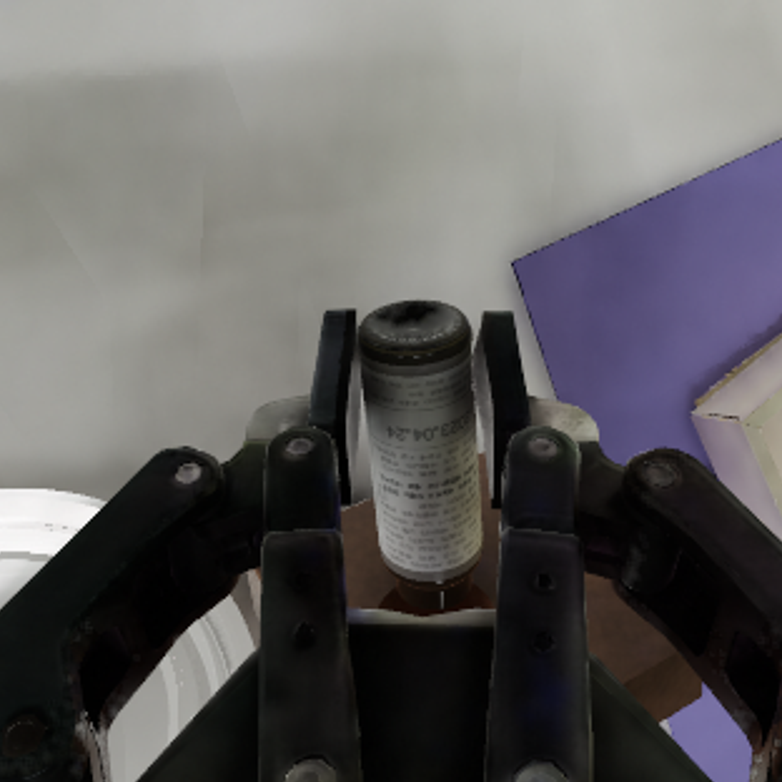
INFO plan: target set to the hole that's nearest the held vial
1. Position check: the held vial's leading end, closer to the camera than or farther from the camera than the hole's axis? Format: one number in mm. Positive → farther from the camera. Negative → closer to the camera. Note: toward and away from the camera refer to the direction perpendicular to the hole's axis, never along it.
+7.6
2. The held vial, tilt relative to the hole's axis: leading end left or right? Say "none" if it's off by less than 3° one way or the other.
none
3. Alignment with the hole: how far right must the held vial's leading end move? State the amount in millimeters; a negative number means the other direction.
-0.6
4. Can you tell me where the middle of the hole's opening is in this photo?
[435, 617]
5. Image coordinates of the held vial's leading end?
[434, 581]
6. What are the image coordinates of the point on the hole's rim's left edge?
[375, 622]
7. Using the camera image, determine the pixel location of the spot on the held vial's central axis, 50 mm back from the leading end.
[419, 403]
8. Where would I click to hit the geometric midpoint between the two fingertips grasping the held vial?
[414, 343]
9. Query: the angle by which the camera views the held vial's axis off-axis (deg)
47°
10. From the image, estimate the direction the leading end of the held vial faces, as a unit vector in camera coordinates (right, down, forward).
[0.09, 0.92, 0.38]
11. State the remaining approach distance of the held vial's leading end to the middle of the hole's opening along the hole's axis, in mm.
3.8 mm
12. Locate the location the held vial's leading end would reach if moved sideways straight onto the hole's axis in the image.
[434, 605]
